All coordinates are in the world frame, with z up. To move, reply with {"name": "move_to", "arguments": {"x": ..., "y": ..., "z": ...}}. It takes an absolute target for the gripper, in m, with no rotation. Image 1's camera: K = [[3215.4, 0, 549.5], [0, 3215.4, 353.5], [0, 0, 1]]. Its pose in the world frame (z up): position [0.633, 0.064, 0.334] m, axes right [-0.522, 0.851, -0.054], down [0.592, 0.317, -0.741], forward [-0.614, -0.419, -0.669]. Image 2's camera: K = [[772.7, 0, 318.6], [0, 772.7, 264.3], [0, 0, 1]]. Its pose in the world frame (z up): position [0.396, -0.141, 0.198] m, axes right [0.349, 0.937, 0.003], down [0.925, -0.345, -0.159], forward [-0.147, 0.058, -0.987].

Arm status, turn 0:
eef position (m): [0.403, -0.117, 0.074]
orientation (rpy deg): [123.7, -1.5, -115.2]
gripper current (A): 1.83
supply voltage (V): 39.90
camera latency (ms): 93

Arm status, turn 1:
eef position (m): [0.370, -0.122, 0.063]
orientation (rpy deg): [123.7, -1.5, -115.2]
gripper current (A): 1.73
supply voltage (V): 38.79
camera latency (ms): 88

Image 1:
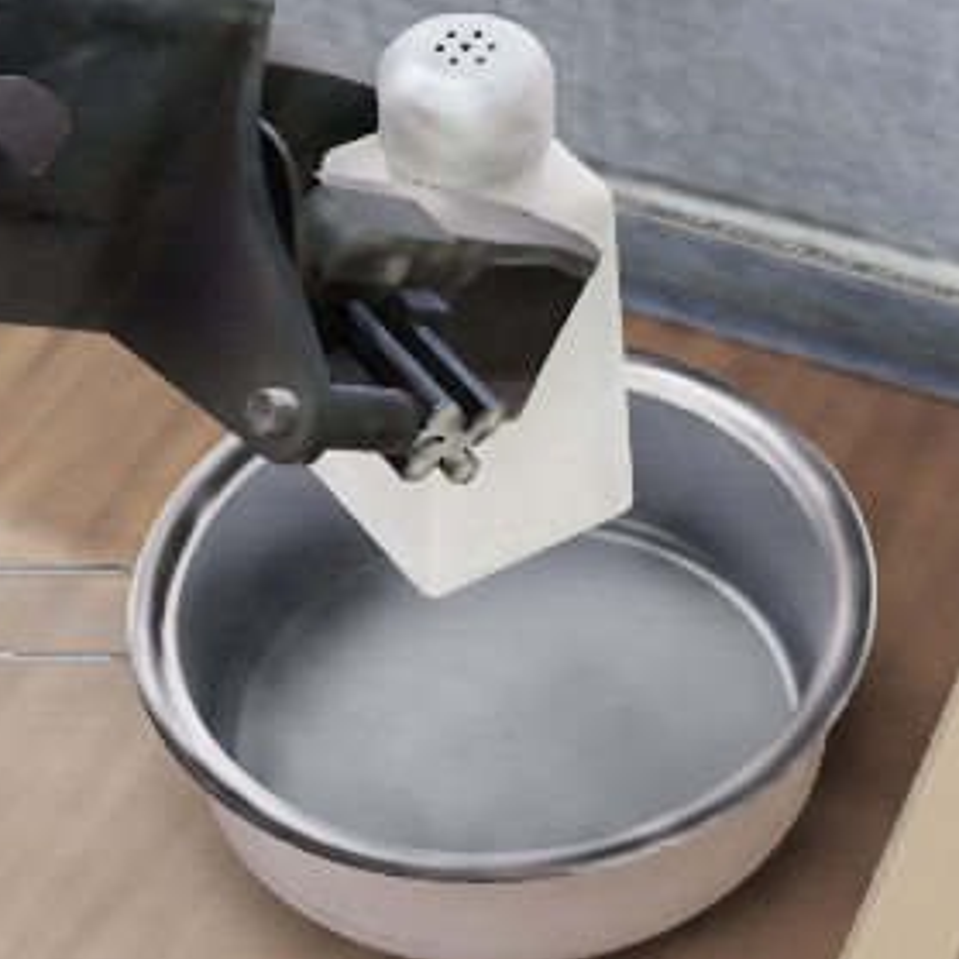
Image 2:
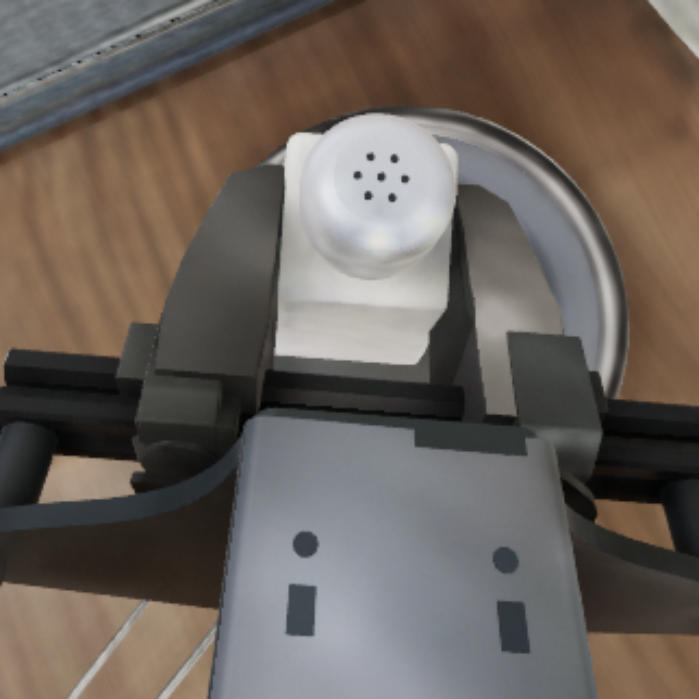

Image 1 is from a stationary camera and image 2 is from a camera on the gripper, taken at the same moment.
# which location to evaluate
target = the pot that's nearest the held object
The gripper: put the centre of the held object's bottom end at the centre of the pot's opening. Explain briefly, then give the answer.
Now at [0.370, -0.122, 0.063]
Move by [0.011, 0.012, -0.004]
x: 0.370 + 0.011 = 0.381
y: -0.122 + 0.012 = -0.110
z: 0.063 - 0.004 = 0.059
Final answer: {"name": "move_to", "arguments": {"x": 0.381, "y": -0.110, "z": 0.059}}
